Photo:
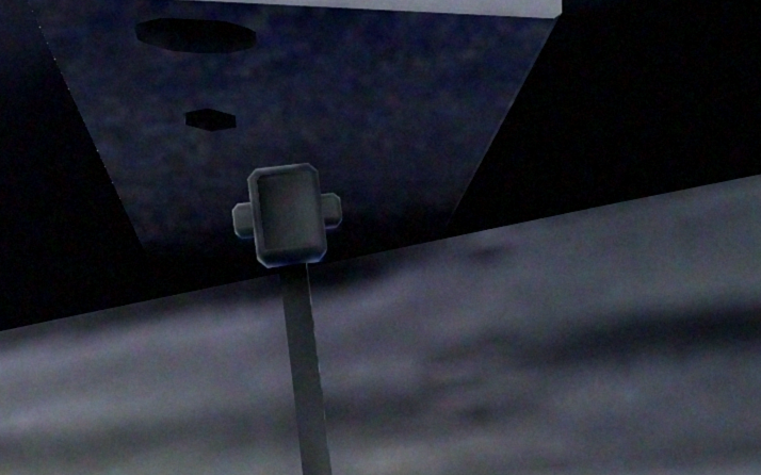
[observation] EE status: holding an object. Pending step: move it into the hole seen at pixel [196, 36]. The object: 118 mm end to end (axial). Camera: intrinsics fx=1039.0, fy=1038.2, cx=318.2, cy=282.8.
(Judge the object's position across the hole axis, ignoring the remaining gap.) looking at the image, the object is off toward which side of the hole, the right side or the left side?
the right side

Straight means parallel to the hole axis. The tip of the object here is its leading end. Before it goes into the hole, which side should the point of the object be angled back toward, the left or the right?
It should be angled back toward the right.

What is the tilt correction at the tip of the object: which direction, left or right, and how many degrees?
Right, 7°

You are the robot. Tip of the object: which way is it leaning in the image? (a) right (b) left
b

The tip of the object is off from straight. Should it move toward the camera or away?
away

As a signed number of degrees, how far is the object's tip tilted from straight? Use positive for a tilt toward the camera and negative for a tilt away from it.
+7°
